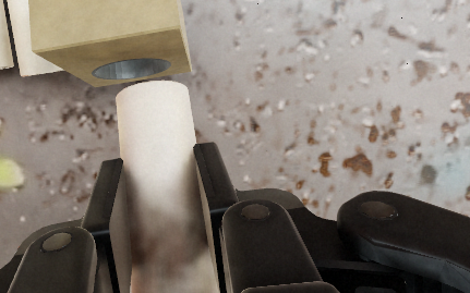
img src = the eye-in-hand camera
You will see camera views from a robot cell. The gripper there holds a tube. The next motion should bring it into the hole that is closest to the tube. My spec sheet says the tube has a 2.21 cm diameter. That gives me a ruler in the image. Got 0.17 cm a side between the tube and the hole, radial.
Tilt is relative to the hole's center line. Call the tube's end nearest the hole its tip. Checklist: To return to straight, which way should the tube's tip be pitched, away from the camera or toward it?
The tip should be pitched 9° toward the camera.
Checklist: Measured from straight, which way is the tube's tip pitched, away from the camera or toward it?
The tip is pitched 9° away from the camera.
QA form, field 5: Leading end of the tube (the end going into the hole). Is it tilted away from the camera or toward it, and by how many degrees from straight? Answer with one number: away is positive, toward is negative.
9°
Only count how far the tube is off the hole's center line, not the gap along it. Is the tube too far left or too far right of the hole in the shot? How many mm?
Right, 6 mm
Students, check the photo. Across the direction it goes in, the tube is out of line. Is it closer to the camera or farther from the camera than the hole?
Closer
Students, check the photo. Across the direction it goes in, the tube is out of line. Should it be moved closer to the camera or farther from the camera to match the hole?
Farther
